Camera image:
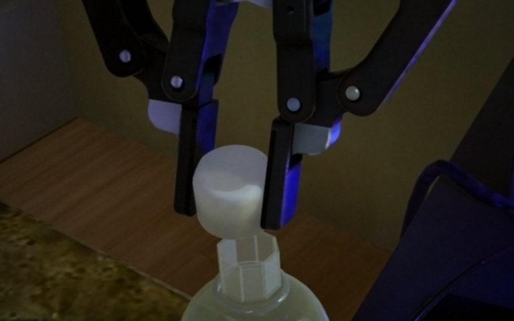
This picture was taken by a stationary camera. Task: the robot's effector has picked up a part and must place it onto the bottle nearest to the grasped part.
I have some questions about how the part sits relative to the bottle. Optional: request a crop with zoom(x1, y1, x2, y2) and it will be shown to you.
zoom(130, 140, 300, 310)
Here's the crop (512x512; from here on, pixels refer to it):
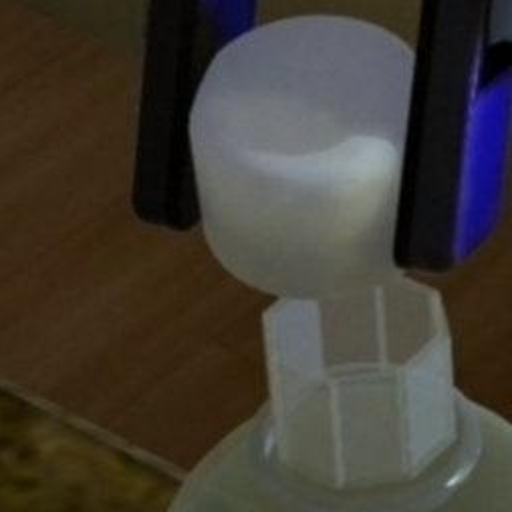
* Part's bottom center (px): (324, 209)
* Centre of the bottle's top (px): (355, 324)
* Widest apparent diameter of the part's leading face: 244 px
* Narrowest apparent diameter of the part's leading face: 178 px
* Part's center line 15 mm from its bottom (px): (312, 118)
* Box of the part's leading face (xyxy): [203, 121, 446, 301]
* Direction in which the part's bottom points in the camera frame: [0.08, 0.71, 0.70]
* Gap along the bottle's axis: 16.7 mm
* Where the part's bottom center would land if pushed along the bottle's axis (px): (332, 323)
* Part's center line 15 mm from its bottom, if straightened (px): (316, 100)
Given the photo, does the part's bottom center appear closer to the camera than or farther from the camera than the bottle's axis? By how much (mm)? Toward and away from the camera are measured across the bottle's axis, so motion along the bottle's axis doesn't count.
Farther, 0.4 mm
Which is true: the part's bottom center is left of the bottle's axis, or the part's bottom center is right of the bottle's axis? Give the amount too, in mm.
Left, 2.7 mm
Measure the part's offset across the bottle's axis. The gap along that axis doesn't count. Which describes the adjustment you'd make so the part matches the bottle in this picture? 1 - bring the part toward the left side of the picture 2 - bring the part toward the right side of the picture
2
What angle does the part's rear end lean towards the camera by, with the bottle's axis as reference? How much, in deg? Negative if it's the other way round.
11
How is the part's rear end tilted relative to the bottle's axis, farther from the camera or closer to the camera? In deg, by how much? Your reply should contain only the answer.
Closer, 11°
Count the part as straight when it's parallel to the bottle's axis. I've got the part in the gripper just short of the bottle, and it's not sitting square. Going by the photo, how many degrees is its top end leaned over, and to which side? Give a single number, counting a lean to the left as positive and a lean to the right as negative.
3°
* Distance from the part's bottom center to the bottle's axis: 2.7 mm
